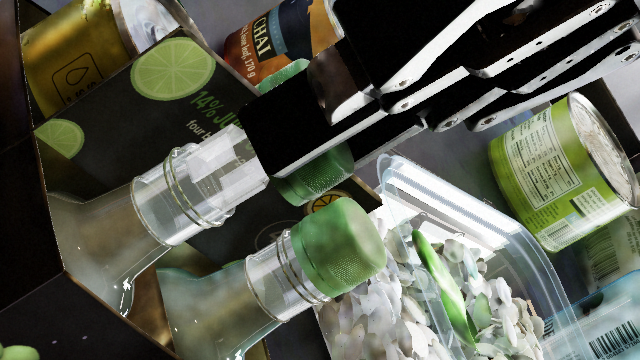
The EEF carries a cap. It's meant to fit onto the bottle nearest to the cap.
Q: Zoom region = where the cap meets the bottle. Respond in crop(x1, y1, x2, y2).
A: crop(140, 60, 350, 270)
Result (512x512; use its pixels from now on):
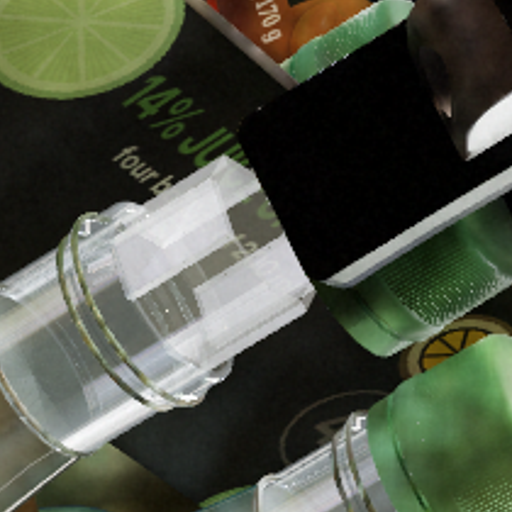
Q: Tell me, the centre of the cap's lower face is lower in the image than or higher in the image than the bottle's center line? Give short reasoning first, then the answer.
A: Leading end at [333, 263], bottle at [264, 233]
Gap along the axis ≈ 5.3 mm
Pushed straight on, it lands at [296, 286]
Its miss has a component of 61.7 px toward the bottom of the picture
Scale that way ≈ 8.65 px/mm
Offset = 61.7 / 8.65 = 7.1 mm
Final answer: Lower
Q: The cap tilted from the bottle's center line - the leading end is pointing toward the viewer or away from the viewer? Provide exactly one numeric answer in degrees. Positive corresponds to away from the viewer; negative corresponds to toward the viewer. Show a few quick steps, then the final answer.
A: If it were straight, the cap would be seen about 70° from end-on
It's seen about 74° from end-on
Its tail end leans 74 - 70 = 4° away from the viewer, so its leading end points toward the viewer
Final answer: -4
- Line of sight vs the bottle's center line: 70°
